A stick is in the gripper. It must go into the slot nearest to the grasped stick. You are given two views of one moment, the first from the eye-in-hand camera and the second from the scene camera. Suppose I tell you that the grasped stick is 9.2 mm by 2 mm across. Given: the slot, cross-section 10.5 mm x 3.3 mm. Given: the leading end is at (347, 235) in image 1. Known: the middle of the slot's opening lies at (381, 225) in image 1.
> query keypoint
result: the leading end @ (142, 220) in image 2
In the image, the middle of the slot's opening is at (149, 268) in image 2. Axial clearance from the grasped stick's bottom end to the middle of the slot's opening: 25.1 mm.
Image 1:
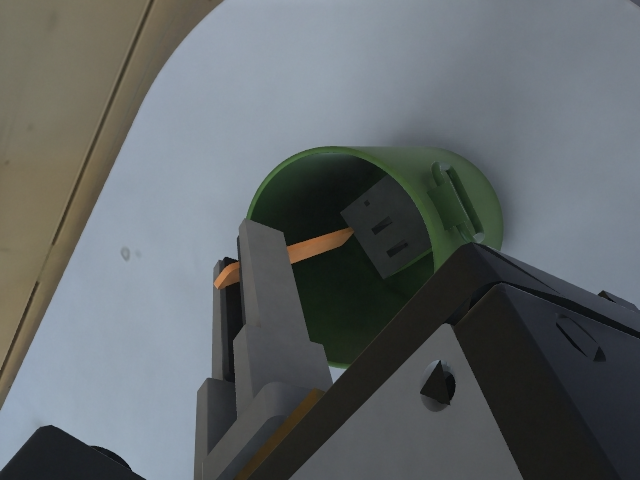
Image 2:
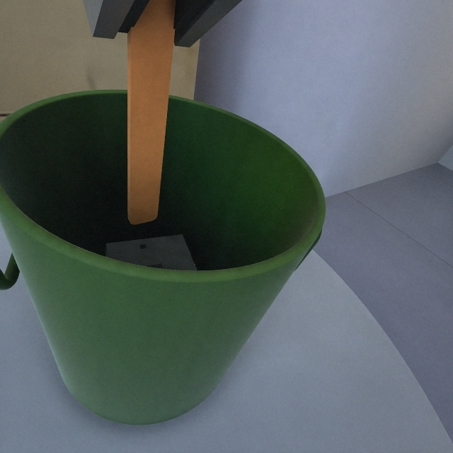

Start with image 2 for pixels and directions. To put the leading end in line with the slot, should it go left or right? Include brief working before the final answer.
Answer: Leading end at (142, 220), slot at (149, 268)
Gap along the axis ≈ 25.1 mm
Pushed straight in, it lands at (139, 267)
Its miss has a component of 9.9 px left
Scale that way ≈ 2.66 px/mm
Offset = 9.9 / 2.66 = 3.7 mm
So: right

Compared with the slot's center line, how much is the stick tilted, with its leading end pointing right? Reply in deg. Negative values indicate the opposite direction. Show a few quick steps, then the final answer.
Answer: Leading end at (142, 220)
50 mm back along its center line: (150, 49)
If it were straight, that would be at (154, 50)
The difference has a component of 3.8 px left
At about 4.98 px/mm, that's 3.8 / 4.98 = 0.8 mm
Its tail end leans asin(0.8 / 50) = 1° that way, so its leading end points right
So: 1

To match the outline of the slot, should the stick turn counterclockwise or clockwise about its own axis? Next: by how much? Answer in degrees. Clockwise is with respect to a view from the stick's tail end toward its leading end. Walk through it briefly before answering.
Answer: Across its leading end, its midline runs from (129, 223) to (155, 217)
Matched to the slot, that would run from (128, 222) to (156, 219)
So it's rolled about 10° counterclockwise
So: 10° clockwise
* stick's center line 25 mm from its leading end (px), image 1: (313, 247)
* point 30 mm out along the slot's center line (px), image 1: (349, 235)
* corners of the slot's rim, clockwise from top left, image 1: (371, 229), (388, 215), (392, 222), (375, 235)
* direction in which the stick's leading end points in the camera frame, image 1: [0.53, -0.17, 0.83]
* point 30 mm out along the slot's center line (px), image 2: (155, 211)
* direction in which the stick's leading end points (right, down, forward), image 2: [-0.23, 0.71, 0.66]
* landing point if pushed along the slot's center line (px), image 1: (374, 227)

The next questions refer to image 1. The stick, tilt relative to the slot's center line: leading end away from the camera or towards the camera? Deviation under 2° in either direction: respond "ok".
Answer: ok
